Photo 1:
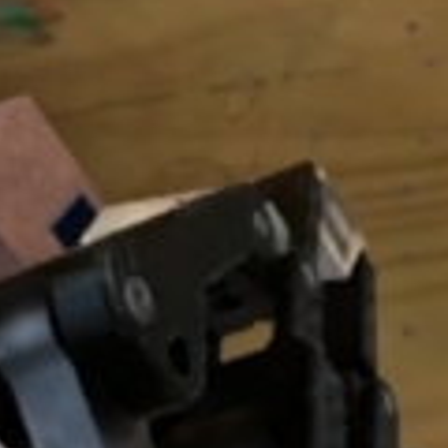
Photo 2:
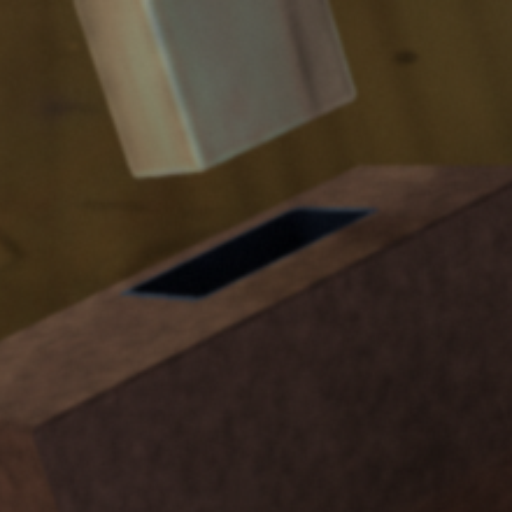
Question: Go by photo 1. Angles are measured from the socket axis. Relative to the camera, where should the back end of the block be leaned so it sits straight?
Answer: Toward the camera

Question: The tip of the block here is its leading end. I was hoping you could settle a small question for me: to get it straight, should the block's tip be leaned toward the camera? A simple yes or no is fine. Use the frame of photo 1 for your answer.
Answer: No

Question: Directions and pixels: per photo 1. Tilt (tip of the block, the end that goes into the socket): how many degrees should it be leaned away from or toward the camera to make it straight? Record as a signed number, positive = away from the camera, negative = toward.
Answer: 2°

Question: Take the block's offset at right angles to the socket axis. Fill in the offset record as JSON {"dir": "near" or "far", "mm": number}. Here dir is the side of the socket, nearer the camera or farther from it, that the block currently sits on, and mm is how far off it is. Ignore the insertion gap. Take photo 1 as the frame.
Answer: {"dir": "near", "mm": 3}

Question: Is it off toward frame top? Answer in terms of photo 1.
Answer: No

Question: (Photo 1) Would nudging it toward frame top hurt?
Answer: No

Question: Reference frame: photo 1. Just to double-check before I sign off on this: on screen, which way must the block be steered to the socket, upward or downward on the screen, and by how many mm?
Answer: Upward, 4 mm
